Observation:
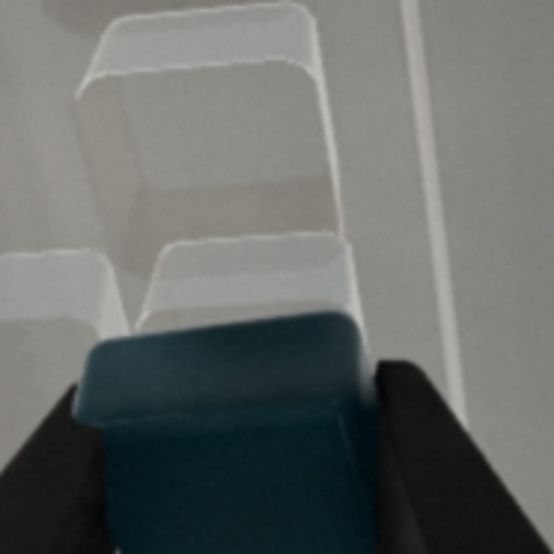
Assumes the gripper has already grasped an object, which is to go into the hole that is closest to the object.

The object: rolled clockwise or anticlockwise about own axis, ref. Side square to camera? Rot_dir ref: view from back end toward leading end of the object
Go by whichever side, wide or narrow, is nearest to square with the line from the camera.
Anticlockwise
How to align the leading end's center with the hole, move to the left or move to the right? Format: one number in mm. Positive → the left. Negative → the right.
6
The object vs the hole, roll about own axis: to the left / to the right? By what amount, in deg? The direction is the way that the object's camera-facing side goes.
4 degrees left
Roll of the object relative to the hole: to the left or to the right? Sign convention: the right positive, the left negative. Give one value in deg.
-4
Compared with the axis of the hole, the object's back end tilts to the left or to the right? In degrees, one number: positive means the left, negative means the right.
-1
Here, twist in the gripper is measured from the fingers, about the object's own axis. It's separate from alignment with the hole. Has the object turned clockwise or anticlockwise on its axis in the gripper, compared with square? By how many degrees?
15 degrees anticlockwise
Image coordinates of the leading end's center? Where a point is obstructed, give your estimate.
x=248, y=412
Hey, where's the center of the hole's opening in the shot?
x=211, y=175
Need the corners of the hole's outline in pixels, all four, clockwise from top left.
x=64, y=80, x=315, y=58, x=348, y=264, x=117, y=280
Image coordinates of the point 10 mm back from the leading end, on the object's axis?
x=239, y=517
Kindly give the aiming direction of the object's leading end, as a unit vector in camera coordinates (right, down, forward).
[0.06, -0.54, 0.84]
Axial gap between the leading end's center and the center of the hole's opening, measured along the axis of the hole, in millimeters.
29 mm
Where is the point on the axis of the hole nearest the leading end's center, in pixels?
x=173, y=404
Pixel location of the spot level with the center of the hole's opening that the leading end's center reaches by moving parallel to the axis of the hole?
x=273, y=181
